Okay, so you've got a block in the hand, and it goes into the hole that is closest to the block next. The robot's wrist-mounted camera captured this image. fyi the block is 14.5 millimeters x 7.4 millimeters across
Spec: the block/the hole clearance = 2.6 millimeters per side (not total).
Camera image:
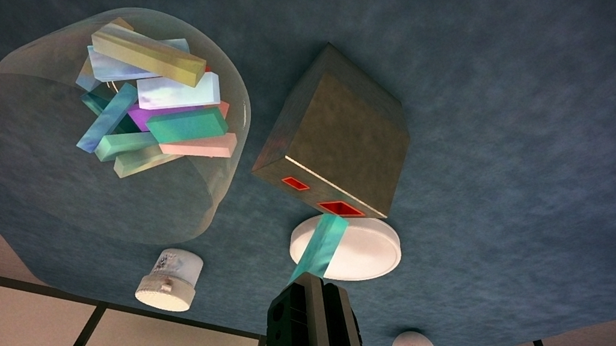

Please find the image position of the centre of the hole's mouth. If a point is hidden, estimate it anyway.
(339, 209)
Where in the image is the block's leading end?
(335, 217)
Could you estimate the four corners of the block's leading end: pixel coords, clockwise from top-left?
(323, 212), (337, 214), (349, 222), (334, 220)
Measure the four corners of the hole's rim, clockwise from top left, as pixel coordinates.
(318, 204), (341, 202), (362, 214), (337, 214)
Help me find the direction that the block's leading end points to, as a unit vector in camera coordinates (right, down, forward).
[0.46, -0.84, 0.28]
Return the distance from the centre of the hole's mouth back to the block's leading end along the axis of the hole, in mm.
4 mm
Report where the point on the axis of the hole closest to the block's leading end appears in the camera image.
(336, 216)
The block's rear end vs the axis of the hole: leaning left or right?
Left
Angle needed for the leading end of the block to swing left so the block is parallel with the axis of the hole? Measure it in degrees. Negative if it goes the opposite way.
6
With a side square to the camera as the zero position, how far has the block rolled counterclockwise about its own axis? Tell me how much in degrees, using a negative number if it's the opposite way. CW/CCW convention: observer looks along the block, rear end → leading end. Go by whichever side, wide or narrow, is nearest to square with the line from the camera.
-28
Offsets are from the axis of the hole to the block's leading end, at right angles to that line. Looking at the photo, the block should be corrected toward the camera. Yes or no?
Yes
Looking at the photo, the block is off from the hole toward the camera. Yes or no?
No
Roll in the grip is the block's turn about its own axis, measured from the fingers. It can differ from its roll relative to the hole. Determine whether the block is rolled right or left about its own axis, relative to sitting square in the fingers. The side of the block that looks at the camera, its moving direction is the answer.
Left
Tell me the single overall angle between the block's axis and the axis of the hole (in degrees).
7°
